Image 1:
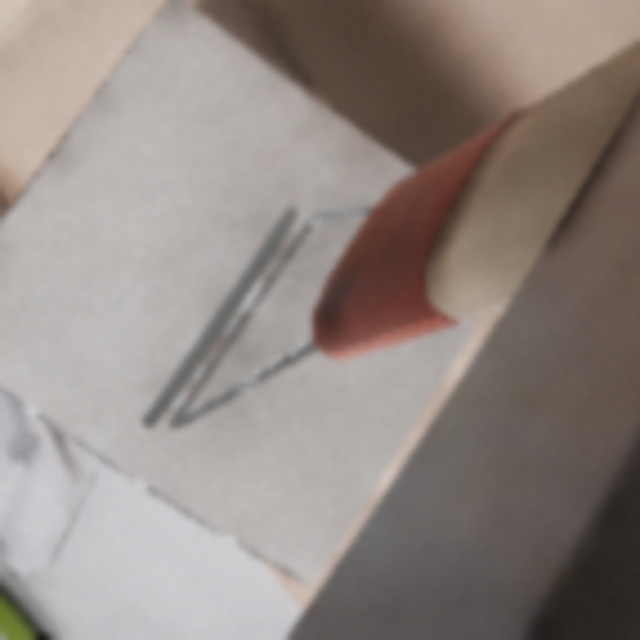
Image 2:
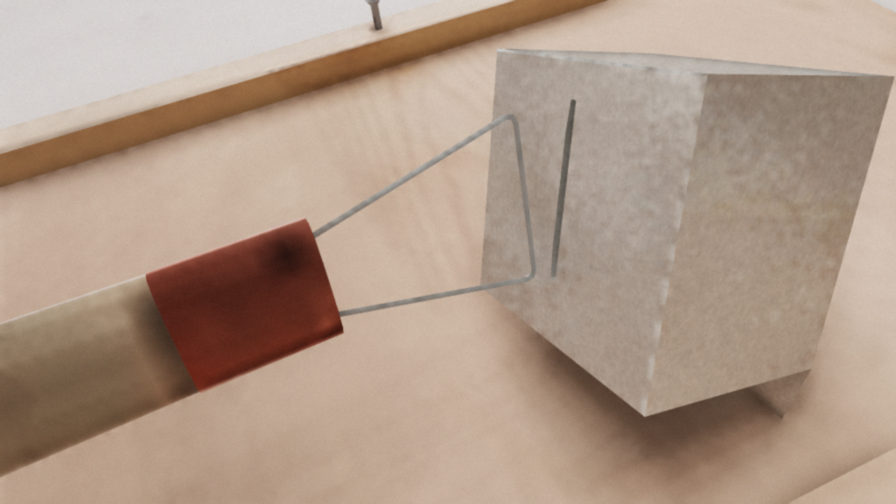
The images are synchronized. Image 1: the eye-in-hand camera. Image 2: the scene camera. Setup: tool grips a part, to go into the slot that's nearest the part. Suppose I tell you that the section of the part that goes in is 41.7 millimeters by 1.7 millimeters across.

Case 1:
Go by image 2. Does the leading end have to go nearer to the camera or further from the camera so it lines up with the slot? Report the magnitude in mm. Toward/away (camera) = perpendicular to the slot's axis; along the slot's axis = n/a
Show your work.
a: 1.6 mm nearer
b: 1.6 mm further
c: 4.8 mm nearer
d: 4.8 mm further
Leading end at (528, 199), slot at (561, 193)
Gap along the axis ≈ 8.1 mm
Pushed straight in, it lands at (558, 197)
Its miss has a component of 4.1 px further from the camera
Scale that way ≈ 2.58 px/mm
Offset = 4.1 / 2.58 = 1.6 mm
Final answer: a

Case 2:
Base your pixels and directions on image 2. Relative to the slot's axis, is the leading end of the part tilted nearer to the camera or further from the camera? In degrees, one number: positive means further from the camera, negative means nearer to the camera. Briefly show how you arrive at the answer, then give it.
If it were straight, the part would be seen about 57° from end-on
It's seen about 64° from end-on
Its rear end leans 64 - 57 = 7° further from the camera, so its leading end points nearer to the camera
Final answer: -7

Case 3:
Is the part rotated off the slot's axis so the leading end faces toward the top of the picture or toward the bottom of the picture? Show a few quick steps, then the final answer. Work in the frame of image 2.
Leading end at (528, 199)
50 mm back along its center line: (317, 279)
If it were straight, that would be at (308, 219)
The difference has a component of 61.9 px toward the bottom of the picture
At about 5.08 px/mm, that's 61.9 / 5.08 = 12.2 mm
Its rear end leans asin(12.2 / 50) = 14° that way, so its leading end points toward the top of the picture
Final answer: Up

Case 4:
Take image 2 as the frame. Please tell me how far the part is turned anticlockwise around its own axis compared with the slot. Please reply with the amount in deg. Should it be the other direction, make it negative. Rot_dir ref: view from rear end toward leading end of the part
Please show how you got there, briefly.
Across its leading end, its midline runs from (518, 113) to (537, 274)
Matched to the slot, that would run from (515, 112) to (539, 276)
So it's rolled about 3° clockwise
Final answer: -3

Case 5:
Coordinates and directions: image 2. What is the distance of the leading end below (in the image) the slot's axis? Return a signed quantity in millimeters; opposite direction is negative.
0.7

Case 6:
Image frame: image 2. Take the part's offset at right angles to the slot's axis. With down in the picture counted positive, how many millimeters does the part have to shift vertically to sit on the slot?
-0.7 mm
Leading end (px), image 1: (242, 320)
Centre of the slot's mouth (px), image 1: (222, 318)
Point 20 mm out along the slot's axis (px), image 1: (244, 328)
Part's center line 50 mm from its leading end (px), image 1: (379, 264)
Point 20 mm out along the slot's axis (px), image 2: (485, 200)
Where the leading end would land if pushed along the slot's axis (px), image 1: (233, 316)
